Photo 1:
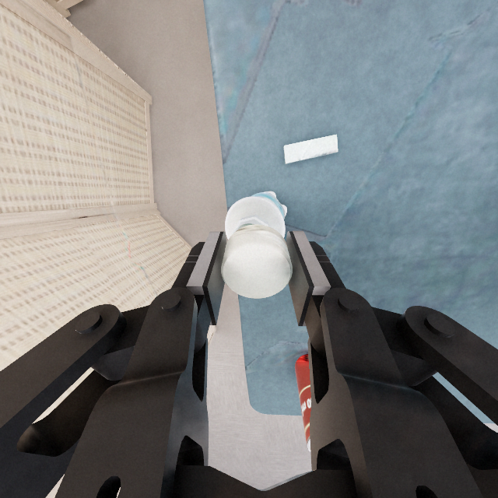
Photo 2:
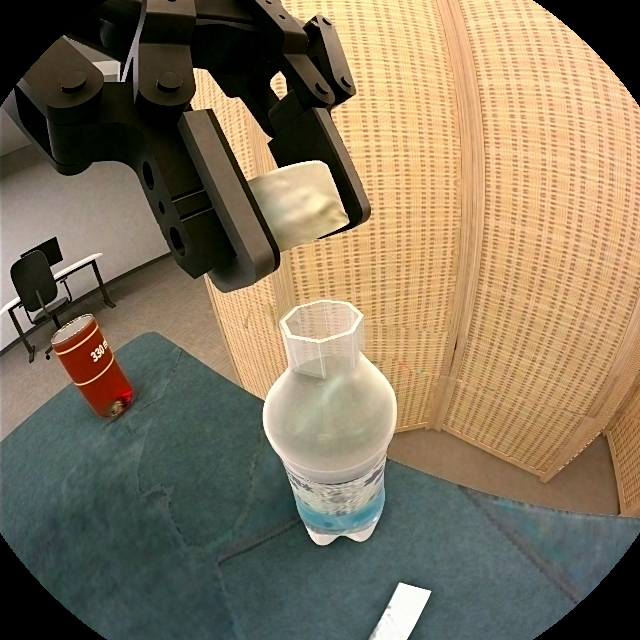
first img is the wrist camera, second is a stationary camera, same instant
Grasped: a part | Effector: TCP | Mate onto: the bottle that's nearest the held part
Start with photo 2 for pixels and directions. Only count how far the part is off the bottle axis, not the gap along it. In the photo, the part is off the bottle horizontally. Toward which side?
The left side

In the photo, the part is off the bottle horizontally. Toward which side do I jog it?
The right side

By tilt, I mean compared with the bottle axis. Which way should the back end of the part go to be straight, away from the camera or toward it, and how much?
Toward the camera, 6 degrees.

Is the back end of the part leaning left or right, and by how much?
Left, 12°

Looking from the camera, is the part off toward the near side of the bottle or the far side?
Near side

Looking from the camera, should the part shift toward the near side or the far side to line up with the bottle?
Far side
